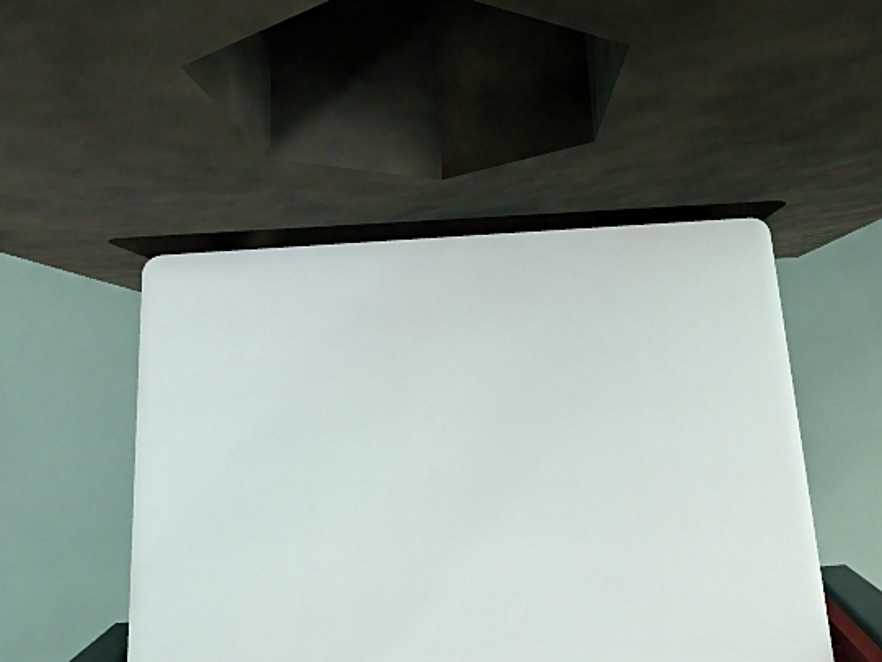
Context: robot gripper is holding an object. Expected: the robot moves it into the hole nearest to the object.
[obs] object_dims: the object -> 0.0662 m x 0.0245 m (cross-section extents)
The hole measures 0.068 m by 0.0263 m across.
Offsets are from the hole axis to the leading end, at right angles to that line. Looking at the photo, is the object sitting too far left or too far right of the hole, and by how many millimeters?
Too far right, 0.6 mm
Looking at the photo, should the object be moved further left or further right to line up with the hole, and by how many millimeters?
Further left, 0.6 mm
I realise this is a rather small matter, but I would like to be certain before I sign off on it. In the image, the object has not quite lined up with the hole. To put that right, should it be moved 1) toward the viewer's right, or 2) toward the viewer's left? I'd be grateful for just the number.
2
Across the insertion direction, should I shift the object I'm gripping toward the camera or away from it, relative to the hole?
I should shift it toward the camera.
